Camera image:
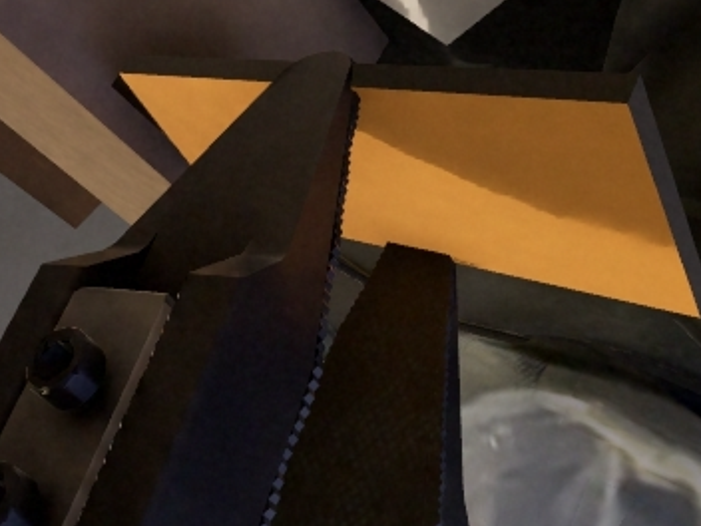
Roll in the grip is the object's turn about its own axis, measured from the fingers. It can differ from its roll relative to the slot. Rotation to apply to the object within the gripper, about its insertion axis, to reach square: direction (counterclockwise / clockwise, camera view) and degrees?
clockwise, 2°

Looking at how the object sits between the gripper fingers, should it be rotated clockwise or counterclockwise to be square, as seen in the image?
Clockwise

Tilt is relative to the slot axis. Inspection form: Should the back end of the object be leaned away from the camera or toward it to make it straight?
The back end should be leaned 8° toward the camera.

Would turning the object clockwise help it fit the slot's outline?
No.

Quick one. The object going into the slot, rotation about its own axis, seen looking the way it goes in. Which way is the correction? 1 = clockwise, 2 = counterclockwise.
2

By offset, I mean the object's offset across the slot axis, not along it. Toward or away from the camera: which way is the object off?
Toward the camera

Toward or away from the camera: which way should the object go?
Away from the camera
